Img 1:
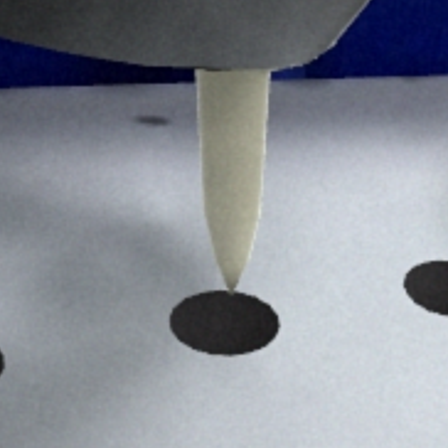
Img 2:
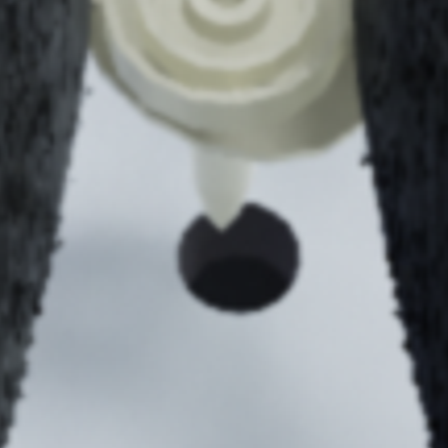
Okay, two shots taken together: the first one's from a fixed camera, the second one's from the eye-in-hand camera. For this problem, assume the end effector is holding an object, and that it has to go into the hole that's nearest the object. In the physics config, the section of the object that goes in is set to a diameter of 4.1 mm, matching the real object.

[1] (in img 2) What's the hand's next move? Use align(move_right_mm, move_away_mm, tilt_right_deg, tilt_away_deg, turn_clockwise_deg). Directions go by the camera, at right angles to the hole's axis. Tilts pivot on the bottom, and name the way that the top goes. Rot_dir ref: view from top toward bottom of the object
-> align(1.5, -1.6, -1, 0, 0)
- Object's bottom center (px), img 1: [231, 296]
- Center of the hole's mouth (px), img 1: [225, 322]
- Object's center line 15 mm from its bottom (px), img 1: [232, 173]
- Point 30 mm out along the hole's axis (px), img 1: [220, 51]
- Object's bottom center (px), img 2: [221, 231]
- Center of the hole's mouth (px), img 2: [239, 257]
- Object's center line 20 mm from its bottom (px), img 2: [224, 117]
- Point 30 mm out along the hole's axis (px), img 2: [237, 84]
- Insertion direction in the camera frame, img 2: [0.00, 0.39, 0.92]
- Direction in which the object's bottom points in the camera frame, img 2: [-0.02, 0.40, 0.92]
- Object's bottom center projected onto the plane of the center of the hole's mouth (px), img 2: [221, 239]
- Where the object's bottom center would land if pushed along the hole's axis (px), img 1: [231, 309]
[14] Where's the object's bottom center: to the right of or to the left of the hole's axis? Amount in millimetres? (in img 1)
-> 1 mm right
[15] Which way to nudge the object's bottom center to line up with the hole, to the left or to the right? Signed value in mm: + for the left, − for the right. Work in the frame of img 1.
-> 1
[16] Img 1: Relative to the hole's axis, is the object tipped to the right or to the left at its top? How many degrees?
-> 1° right
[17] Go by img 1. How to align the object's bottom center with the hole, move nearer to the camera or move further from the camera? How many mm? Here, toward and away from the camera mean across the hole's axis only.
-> 2 mm nearer
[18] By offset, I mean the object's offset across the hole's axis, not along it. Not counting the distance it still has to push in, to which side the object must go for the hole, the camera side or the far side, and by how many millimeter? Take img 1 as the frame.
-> To the camera side, 2 mm.
